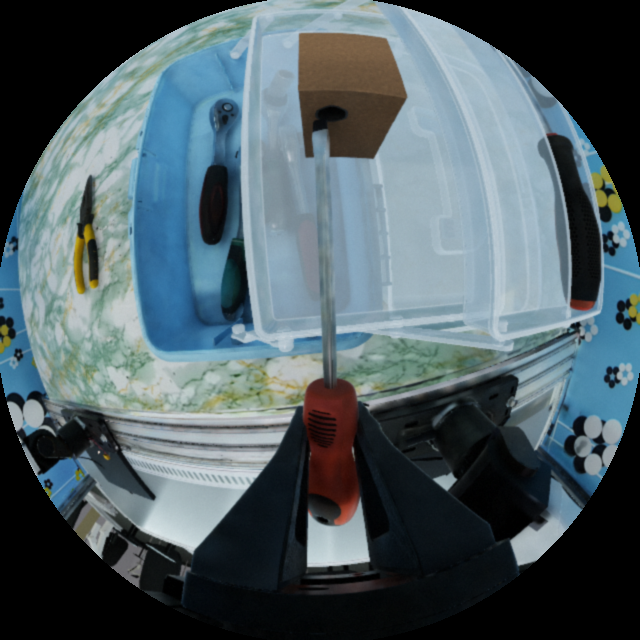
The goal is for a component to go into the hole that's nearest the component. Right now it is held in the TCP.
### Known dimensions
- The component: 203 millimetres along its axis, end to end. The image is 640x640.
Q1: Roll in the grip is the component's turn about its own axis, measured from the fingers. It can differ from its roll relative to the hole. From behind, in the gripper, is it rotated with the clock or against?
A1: against
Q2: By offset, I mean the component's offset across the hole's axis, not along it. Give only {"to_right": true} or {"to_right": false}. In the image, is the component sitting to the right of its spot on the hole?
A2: {"to_right": false}
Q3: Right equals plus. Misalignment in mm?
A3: -5 mm
